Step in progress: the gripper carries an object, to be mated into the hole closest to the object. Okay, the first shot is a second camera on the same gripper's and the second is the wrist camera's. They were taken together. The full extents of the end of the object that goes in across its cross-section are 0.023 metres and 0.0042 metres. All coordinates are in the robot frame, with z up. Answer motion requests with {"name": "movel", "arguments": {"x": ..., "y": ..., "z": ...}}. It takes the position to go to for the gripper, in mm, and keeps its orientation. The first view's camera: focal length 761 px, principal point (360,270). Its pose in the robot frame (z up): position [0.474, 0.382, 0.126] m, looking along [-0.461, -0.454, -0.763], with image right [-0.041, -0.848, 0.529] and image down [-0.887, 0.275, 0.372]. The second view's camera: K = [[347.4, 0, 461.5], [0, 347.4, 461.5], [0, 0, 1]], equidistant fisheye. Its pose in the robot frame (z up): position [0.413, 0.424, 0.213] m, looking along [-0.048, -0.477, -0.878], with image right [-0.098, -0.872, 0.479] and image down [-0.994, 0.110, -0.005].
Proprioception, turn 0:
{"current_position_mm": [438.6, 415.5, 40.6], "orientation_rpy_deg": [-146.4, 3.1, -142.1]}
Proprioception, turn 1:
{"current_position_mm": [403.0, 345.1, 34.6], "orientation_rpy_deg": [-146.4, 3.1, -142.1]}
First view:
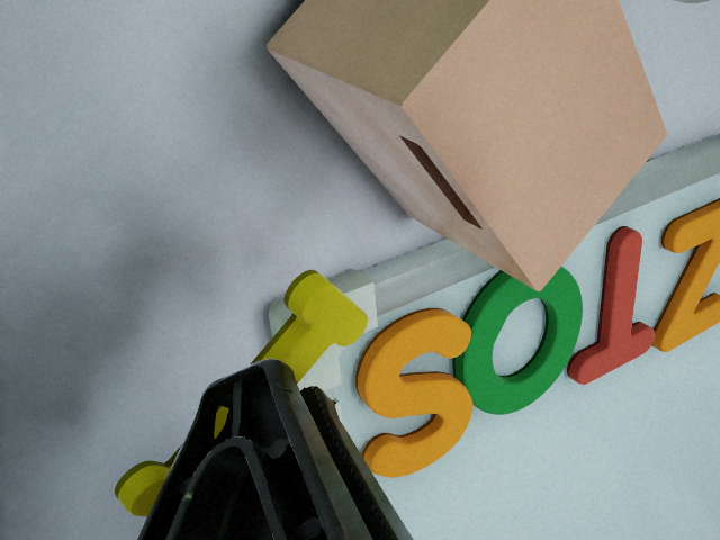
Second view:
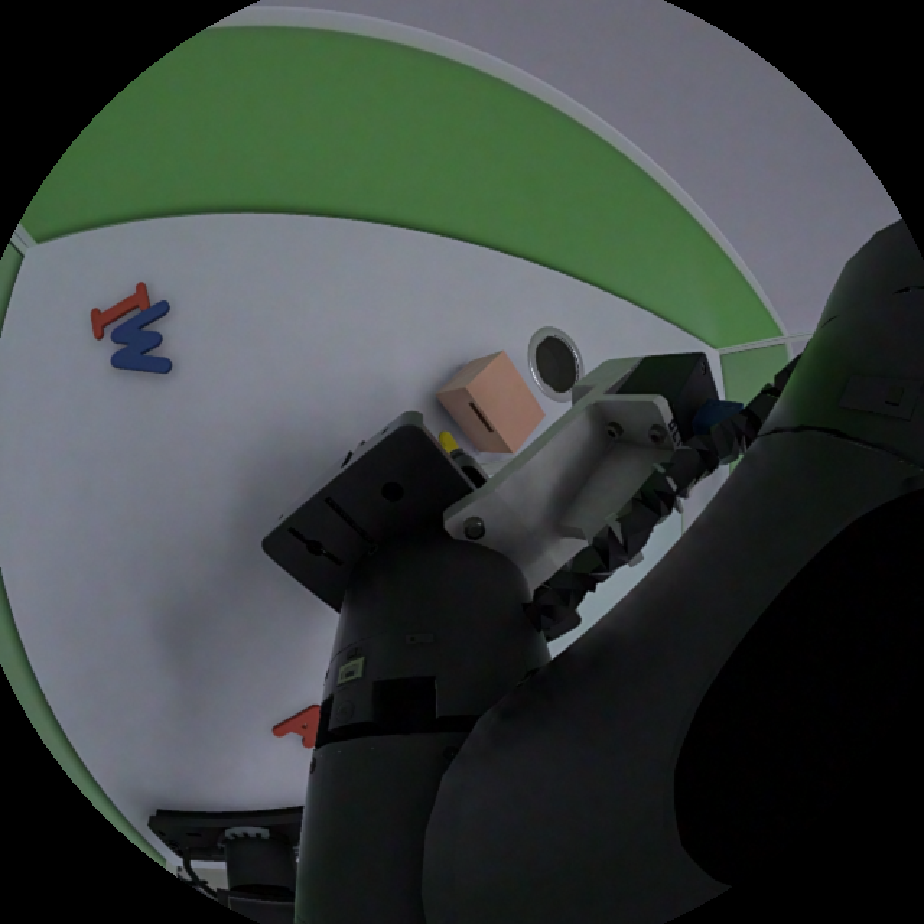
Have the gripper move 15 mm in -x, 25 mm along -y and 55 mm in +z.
{"name": "movel", "arguments": {"x": 388.0, "y": 320.1, "z": 89.6}}
